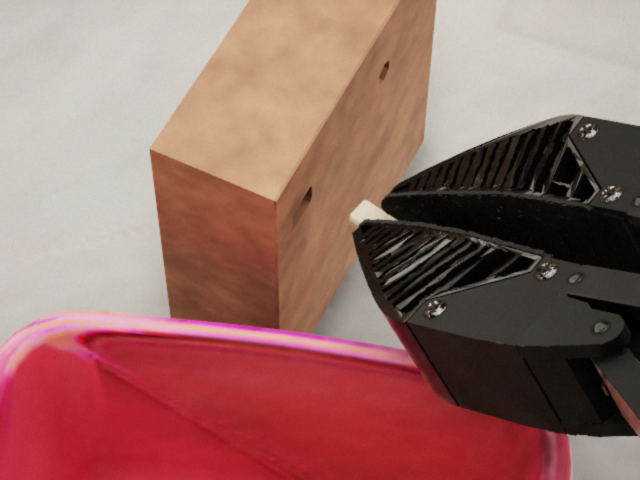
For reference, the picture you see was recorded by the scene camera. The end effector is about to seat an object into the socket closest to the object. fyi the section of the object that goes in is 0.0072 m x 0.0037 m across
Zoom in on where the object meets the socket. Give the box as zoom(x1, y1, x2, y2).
zoom(260, 130, 370, 240)
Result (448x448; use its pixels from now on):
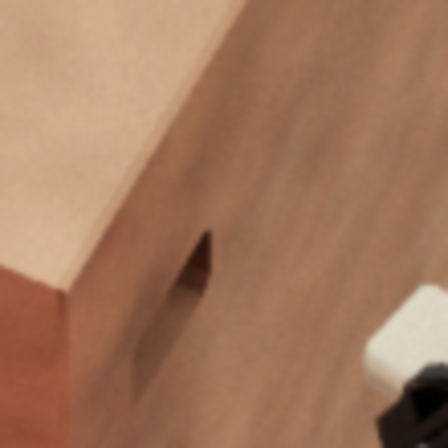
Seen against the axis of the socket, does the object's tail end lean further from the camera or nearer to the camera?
nearer
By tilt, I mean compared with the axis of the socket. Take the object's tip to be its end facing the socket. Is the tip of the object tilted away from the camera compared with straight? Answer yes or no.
yes
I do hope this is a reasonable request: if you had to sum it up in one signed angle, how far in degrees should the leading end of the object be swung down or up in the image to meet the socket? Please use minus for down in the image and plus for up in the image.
-10°
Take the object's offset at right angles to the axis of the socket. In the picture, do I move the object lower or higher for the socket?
Move it lower in the picture.
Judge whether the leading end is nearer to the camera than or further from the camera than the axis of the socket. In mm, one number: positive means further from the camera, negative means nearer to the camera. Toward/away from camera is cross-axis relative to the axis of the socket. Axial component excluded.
7.4
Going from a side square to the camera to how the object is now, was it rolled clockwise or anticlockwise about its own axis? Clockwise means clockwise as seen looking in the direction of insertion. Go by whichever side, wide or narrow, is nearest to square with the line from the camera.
clockwise
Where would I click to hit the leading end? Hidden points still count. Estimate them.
(392, 328)
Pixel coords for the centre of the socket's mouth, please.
(171, 317)
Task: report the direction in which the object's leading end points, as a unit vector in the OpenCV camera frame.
[-0.78, -0.52, 0.34]
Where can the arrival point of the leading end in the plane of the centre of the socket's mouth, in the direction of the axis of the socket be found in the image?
(229, 260)
